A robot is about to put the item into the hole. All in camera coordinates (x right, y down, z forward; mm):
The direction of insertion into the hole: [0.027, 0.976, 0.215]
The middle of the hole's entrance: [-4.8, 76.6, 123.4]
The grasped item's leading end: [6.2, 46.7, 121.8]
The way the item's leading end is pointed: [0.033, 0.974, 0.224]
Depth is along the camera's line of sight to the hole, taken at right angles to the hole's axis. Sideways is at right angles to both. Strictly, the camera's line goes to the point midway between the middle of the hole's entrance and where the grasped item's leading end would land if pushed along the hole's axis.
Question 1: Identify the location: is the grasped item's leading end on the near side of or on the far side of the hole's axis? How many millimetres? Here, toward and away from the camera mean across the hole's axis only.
far side, 4.8 mm
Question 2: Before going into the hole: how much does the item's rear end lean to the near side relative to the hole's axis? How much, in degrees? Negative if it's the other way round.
1
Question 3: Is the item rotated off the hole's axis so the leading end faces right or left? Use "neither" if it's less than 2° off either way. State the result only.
neither
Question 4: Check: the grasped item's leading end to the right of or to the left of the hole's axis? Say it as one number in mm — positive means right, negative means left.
11.9
